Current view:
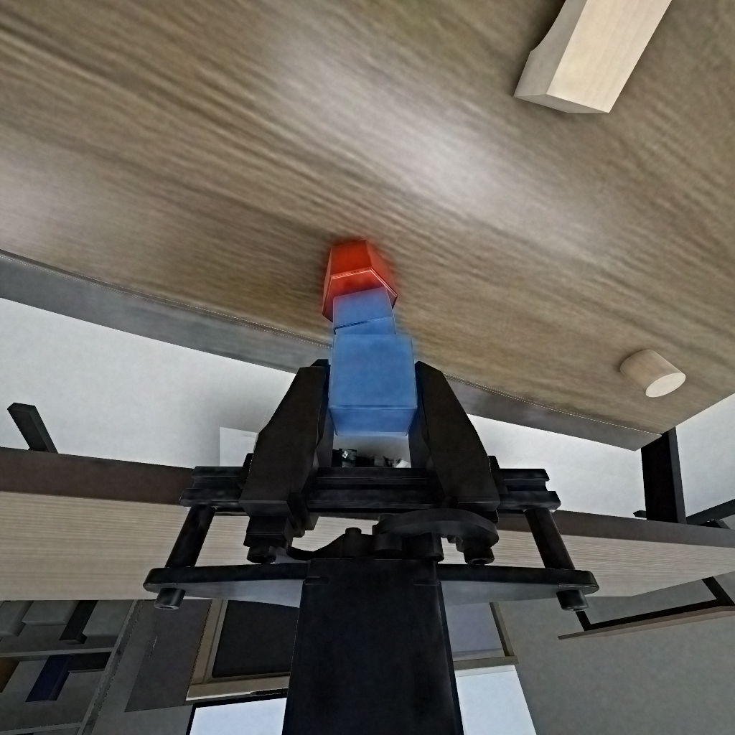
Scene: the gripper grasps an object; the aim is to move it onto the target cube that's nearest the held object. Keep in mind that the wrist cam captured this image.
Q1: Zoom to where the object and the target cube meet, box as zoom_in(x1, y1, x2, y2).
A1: zoom_in(200, 240, 440, 480)
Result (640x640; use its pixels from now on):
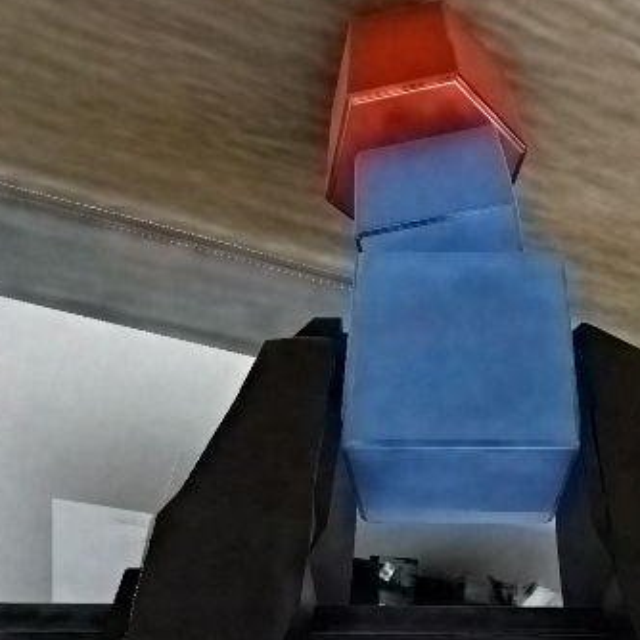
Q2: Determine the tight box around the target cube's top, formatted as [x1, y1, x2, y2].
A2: [350, 200, 536, 361]
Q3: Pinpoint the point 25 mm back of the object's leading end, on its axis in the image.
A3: (458, 460)
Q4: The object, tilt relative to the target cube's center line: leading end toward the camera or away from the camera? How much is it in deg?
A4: Toward, 17°
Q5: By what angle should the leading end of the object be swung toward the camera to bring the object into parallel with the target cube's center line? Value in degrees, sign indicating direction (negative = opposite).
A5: -17
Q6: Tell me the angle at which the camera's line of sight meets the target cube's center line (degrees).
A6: 38°
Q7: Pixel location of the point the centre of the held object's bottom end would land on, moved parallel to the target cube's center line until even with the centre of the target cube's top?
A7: (449, 249)
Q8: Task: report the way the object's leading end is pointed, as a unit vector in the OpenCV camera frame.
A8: [0.01, -0.86, 0.52]
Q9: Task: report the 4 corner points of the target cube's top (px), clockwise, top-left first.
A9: (350, 233), (518, 200), (536, 334), (391, 361)
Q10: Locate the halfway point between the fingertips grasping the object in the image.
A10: (457, 382)
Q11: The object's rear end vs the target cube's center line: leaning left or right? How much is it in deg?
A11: Left, 6°
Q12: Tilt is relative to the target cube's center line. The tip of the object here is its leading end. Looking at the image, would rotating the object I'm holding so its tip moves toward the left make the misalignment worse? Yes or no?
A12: No
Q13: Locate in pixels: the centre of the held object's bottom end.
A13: (457, 309)
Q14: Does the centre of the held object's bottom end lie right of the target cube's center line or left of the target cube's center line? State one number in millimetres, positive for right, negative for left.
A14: 0.9
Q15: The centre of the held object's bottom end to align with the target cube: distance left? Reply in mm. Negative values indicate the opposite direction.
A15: 0.9
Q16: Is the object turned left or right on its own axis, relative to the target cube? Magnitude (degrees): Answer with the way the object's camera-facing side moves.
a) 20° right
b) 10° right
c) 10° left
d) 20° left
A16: b
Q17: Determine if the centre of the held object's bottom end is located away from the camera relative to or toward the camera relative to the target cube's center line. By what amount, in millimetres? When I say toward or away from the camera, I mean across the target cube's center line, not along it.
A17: Toward, 8.2 mm
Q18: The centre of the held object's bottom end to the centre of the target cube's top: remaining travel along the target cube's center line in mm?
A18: 16.2 mm
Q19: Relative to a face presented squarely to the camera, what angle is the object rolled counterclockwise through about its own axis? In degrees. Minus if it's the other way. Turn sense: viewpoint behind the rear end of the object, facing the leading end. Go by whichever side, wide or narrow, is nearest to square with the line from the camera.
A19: -1
